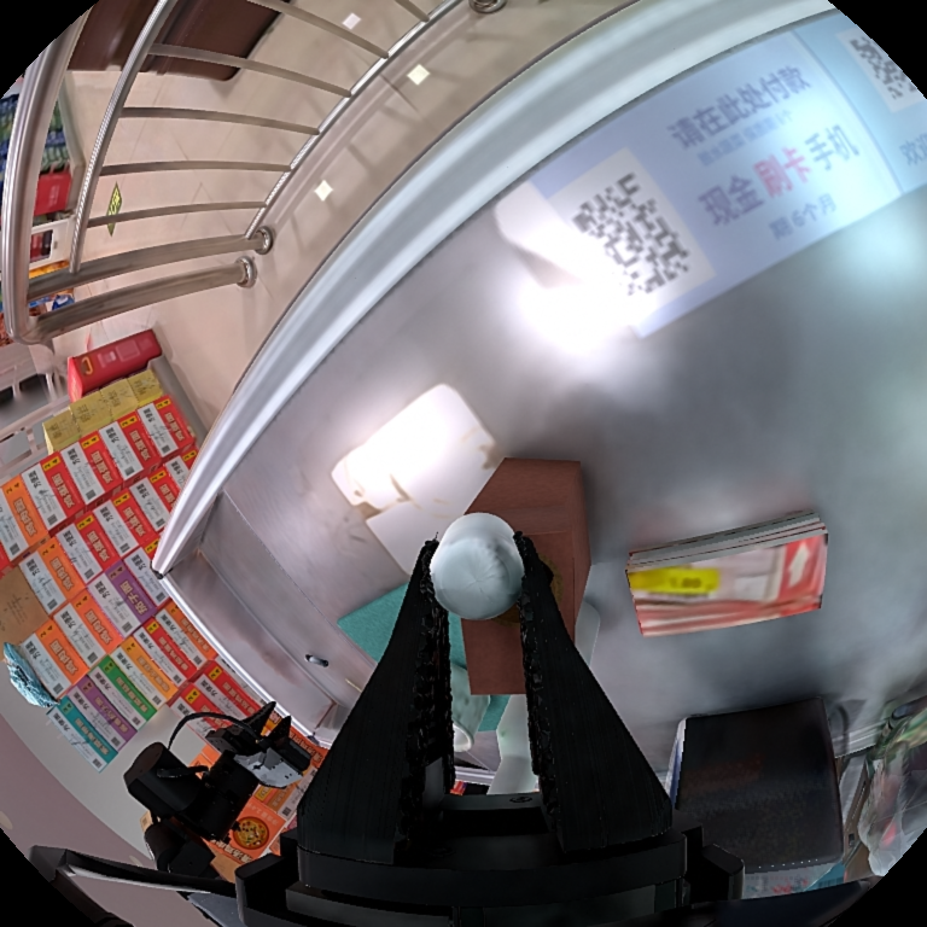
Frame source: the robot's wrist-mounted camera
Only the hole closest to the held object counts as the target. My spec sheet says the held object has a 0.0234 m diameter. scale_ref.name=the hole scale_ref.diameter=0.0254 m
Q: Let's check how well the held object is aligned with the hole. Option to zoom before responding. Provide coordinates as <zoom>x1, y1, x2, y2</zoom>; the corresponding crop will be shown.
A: <zoom>350, 390, 630, 670</zoom>
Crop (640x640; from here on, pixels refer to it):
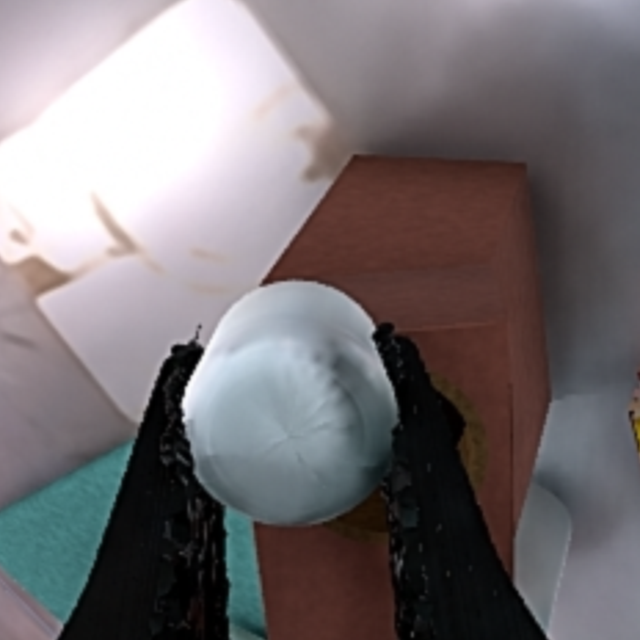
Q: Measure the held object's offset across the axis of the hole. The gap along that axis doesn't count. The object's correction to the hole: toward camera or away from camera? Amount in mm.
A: Away from camera, 14 mm.
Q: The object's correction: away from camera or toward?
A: Away from the camera.
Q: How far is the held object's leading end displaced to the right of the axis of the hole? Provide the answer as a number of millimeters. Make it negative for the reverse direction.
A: -14
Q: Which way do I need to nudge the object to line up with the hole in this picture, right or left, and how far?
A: Right, 14 mm
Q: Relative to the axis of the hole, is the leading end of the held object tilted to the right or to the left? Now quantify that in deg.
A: left, 4 degrees
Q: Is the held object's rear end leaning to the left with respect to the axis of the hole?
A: no
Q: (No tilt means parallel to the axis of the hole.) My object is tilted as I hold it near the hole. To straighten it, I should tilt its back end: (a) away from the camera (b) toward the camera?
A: a
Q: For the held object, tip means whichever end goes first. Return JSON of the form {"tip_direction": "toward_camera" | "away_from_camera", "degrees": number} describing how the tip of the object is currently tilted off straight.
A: {"tip_direction": "away_from_camera", "degrees": 6}
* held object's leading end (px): (296, 367)
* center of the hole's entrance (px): (384, 457)
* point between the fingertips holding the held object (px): (291, 357)
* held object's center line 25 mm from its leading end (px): (288, 429)
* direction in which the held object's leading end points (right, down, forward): [0.07, -0.06, 1.00]
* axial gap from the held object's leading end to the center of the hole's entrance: 7 mm
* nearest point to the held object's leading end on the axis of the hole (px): (383, 480)
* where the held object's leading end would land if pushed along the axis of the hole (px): (302, 349)
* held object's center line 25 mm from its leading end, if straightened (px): (267, 448)
